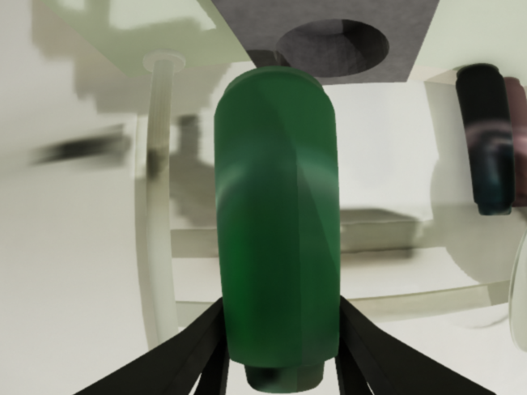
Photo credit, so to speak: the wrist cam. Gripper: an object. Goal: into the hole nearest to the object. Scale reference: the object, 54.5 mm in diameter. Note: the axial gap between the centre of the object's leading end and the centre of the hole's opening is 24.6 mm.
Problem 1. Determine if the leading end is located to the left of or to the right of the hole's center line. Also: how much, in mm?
left, 29.1 mm

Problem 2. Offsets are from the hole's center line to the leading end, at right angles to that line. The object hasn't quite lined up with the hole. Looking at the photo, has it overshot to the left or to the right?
It has overshot to the left.

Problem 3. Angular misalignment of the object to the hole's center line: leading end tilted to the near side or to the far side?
far side

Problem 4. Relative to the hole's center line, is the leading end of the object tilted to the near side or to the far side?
far side

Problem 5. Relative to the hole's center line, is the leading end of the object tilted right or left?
left

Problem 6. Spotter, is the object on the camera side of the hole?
No

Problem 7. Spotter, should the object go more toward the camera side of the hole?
Yes

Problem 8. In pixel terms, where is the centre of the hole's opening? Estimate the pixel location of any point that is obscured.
(331, 52)

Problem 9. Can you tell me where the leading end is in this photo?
(274, 102)

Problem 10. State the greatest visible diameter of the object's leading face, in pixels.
103 px

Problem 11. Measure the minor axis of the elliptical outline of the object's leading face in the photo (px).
66 px

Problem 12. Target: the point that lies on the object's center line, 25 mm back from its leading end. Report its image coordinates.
(275, 147)

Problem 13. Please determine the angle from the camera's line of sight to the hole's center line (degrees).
59°

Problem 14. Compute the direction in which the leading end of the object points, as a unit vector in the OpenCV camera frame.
[-0.04, -0.95, 0.32]

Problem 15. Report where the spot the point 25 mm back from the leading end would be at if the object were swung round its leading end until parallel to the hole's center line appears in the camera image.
(275, 153)

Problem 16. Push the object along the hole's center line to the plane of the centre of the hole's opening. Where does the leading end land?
(272, 58)
